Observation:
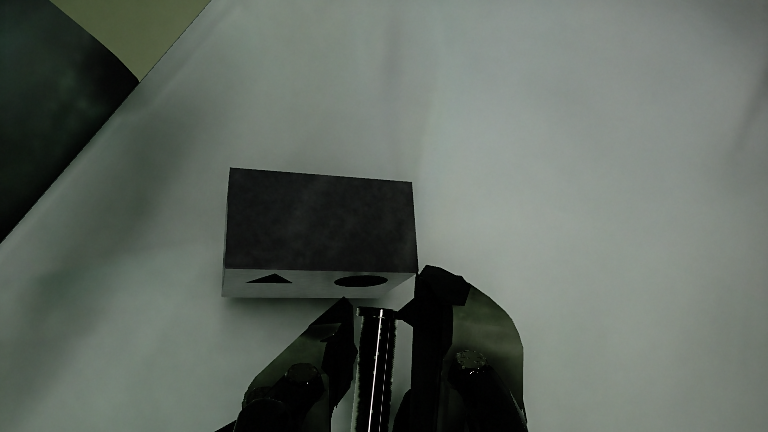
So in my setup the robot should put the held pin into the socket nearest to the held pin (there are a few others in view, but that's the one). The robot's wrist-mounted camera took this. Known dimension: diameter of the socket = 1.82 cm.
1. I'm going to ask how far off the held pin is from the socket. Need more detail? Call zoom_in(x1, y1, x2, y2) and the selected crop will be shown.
zoom_in(280, 172, 540, 432)
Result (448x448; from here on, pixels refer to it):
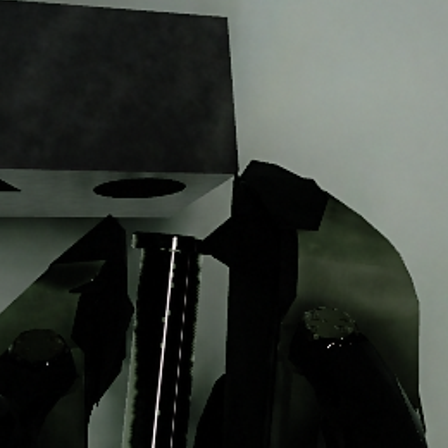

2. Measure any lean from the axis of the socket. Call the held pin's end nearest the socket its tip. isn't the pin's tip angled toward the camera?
yes

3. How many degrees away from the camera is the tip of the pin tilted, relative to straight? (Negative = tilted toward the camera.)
-7.7°

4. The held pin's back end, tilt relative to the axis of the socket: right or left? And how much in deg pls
8.2° left
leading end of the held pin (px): (174, 235)
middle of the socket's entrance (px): (139, 188)
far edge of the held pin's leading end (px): (174, 236)
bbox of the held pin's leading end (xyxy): [133, 231, 214, 239]
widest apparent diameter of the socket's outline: 92 px
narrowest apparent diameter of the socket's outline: 19 px
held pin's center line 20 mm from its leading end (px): (163, 343)
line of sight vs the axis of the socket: 77.8°
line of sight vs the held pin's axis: 88.4°
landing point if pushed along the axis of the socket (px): (171, 185)
